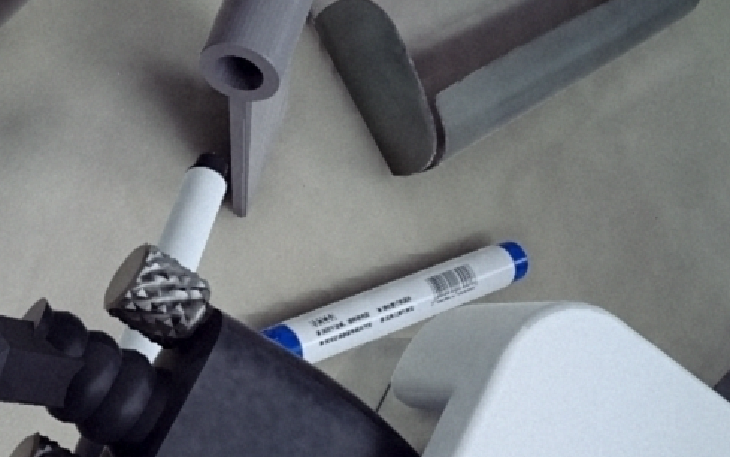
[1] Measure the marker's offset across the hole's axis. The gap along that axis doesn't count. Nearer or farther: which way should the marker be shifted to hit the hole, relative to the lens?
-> Farther
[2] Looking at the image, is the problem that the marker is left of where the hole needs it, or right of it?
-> It's right of it.
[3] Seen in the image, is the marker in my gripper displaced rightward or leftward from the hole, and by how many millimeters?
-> Rightward, 2.0 mm
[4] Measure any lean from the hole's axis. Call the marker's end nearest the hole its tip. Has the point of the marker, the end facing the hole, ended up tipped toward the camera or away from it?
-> Away from it
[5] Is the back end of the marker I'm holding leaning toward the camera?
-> Yes.
